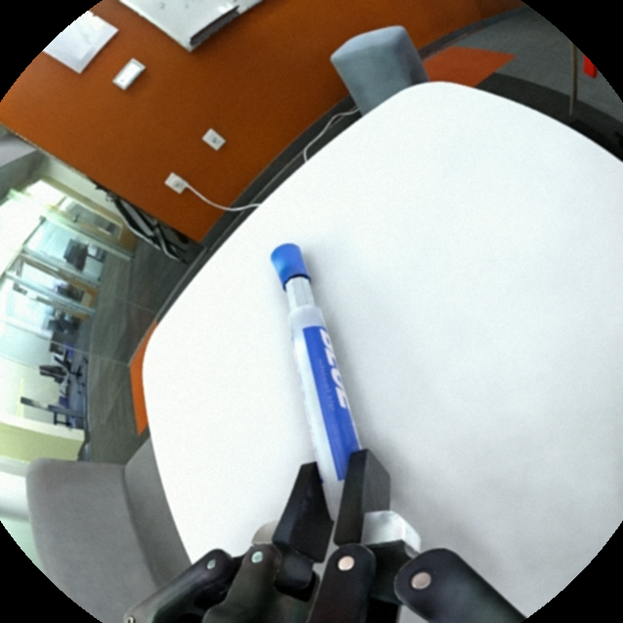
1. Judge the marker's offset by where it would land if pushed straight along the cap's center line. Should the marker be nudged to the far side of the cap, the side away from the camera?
Yes
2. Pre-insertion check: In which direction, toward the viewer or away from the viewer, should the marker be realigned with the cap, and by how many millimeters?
Away from the viewer, 1.5 mm
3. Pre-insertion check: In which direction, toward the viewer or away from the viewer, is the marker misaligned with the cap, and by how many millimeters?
Toward the viewer, 1.5 mm
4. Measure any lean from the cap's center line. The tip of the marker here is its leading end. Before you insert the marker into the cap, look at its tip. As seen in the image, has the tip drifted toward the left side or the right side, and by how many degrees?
The right side, 6 degrees
